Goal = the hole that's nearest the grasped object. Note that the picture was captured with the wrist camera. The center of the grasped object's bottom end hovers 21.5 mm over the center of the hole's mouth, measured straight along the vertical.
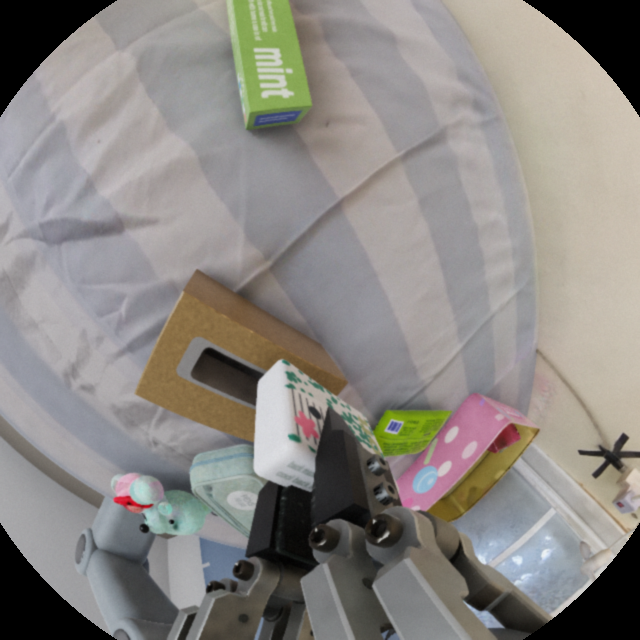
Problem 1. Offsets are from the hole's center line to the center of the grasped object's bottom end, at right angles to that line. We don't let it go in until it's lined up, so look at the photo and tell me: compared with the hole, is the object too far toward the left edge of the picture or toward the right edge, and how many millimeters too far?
Toward the right edge, 29.5 mm
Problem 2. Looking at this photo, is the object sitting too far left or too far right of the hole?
It's sitting too far right.
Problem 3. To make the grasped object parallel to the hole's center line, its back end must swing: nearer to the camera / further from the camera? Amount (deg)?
4 degrees further
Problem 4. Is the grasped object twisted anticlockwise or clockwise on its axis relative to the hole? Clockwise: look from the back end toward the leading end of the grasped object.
Clockwise
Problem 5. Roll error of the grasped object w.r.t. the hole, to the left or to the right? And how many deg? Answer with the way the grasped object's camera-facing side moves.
6 degrees right
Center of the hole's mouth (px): (248, 385)
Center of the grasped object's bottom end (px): (315, 400)
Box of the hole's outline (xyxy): [188, 345, 303, 416]
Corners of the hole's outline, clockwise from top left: (206, 345), (303, 391), (283, 416), (188, 376)
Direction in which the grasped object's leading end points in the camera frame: [-0.16, -0.35, 0.92]
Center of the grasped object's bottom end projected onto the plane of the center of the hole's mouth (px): (303, 376)
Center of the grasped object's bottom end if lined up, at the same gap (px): (252, 413)
